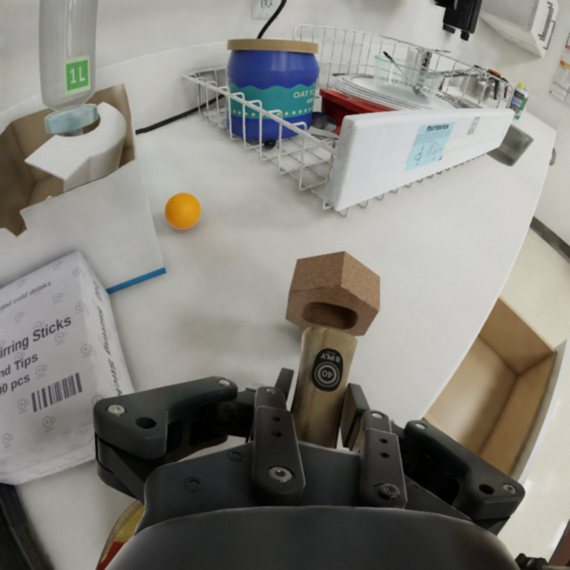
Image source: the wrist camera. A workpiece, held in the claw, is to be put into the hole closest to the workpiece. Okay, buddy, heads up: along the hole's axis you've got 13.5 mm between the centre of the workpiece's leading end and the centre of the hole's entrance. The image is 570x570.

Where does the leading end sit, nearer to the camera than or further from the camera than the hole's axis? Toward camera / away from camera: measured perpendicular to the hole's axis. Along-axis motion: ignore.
Further
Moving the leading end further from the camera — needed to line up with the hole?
No
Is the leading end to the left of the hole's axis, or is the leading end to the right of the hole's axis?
Right
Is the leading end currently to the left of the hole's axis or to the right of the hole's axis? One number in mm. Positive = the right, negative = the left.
2.3
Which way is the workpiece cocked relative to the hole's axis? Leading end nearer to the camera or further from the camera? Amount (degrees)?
Further, 8°
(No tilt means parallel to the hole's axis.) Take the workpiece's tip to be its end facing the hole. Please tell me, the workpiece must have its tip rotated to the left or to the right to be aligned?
To the left.
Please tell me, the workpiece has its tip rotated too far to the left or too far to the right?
Too far to the right.
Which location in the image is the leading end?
(330, 338)
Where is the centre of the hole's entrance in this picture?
(329, 315)
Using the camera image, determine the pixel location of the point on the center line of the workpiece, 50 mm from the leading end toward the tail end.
(314, 413)
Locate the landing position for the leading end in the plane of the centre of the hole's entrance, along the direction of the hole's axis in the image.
(332, 320)
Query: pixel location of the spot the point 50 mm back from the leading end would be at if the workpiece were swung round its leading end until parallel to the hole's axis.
(317, 418)
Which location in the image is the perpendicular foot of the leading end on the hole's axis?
(327, 334)
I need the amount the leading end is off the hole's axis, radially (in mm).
5.3 mm
